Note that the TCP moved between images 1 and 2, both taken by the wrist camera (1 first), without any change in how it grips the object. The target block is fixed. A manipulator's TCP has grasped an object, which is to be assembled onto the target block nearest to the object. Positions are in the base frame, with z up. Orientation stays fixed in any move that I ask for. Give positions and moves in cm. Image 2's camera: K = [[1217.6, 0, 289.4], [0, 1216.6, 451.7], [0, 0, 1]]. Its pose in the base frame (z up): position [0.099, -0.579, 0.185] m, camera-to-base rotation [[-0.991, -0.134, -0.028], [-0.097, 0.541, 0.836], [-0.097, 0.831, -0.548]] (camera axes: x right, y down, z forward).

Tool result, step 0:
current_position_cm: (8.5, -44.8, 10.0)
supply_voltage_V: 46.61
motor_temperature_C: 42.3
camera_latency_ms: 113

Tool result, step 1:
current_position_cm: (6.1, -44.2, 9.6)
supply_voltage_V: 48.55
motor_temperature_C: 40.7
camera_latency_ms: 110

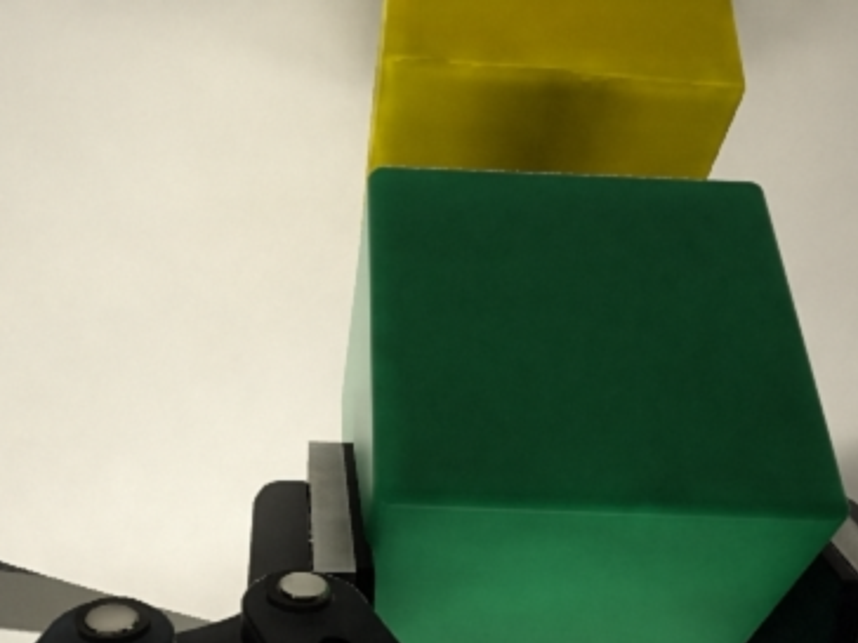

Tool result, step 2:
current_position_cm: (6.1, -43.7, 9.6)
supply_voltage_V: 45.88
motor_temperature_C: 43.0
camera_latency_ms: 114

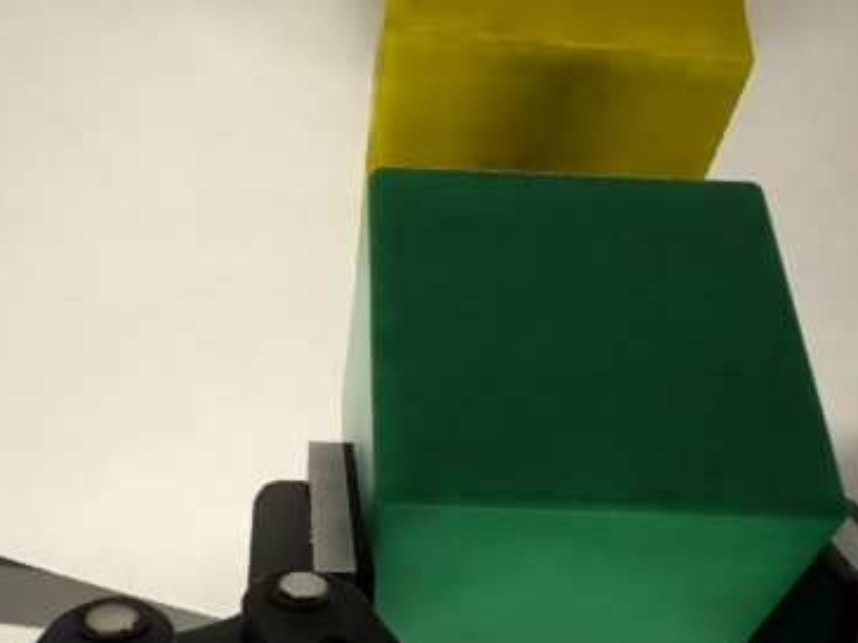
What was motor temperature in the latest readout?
43.0 C

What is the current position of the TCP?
(6.1, -43.7, 9.6)

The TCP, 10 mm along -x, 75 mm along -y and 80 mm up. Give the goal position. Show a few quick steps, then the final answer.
Now at (6.1, -43.7, 9.6)
Move by (-1.0, -7.5, 8.0)
x: 6.1 - 1.0 = 5.1
y: -43.7 - 7.5 = -51.2
z: 9.6 + 8.0 = 17.6
Final answer: (5.1, -51.2, 17.6)

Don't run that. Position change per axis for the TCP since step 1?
(0.0, 0.5, 0.0)
